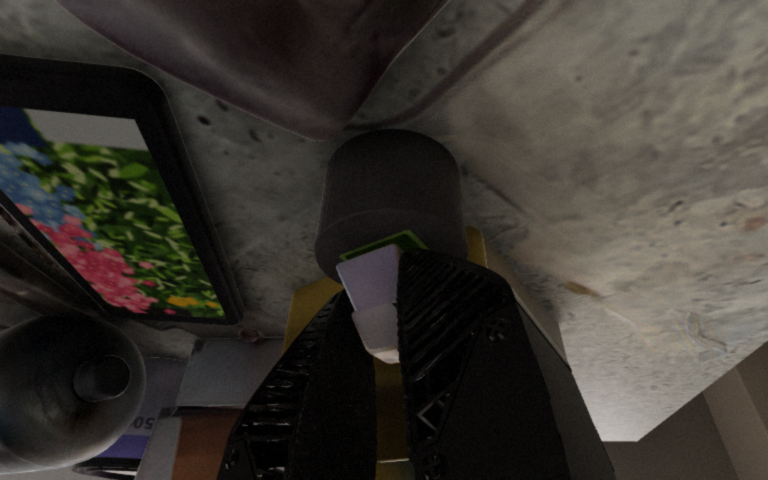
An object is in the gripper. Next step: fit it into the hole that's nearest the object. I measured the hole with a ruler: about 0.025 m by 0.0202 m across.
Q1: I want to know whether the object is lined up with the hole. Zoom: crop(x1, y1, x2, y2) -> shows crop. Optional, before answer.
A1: crop(230, 170, 470, 410)
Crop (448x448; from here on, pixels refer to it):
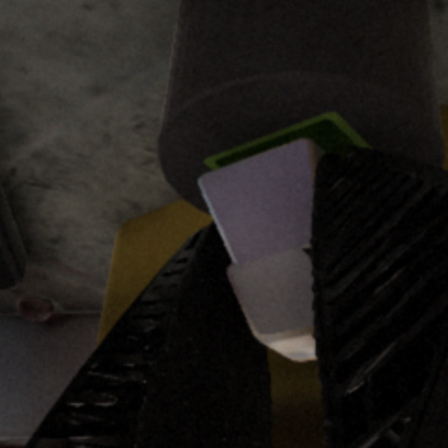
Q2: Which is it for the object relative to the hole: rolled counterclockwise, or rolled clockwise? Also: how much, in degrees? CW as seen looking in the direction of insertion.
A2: Clockwise, 6.5 deg
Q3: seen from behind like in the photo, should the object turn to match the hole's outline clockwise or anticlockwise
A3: anticlockwise
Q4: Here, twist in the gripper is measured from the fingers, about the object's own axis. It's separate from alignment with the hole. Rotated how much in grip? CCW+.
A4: -7.2°
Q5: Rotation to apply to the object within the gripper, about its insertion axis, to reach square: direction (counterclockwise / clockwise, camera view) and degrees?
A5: counterclockwise, 7.2°
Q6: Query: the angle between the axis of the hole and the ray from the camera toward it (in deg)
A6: 56.4 deg
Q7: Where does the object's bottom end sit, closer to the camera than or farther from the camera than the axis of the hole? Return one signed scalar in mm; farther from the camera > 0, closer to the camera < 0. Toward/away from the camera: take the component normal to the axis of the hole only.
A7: -4.1
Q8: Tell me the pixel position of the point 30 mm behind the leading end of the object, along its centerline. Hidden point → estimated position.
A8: (292, 341)
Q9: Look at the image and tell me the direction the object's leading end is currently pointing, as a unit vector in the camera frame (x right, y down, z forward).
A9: [-0.09, -0.81, 0.58]
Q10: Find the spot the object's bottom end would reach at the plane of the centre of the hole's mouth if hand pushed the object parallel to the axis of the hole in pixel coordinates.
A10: (277, 154)
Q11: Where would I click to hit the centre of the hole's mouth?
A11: (299, 167)
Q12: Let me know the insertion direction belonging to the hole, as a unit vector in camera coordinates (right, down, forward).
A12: [0.03, -0.81, 0.59]
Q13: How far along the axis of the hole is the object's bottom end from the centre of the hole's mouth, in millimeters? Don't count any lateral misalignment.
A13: 4.8 mm
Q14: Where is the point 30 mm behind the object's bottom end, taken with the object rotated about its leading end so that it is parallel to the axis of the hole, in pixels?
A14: (269, 341)
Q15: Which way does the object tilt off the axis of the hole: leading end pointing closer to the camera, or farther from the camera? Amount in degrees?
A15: Closer, 0.7 deg
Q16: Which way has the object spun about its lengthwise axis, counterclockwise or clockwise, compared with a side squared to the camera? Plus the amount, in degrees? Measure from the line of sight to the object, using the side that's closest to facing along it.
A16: Counterclockwise, 25.2 deg
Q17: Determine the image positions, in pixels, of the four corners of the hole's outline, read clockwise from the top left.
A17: (212, 161), (329, 117), (386, 173), (275, 209)
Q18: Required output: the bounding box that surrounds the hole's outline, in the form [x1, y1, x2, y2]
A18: [212, 117, 386, 209]
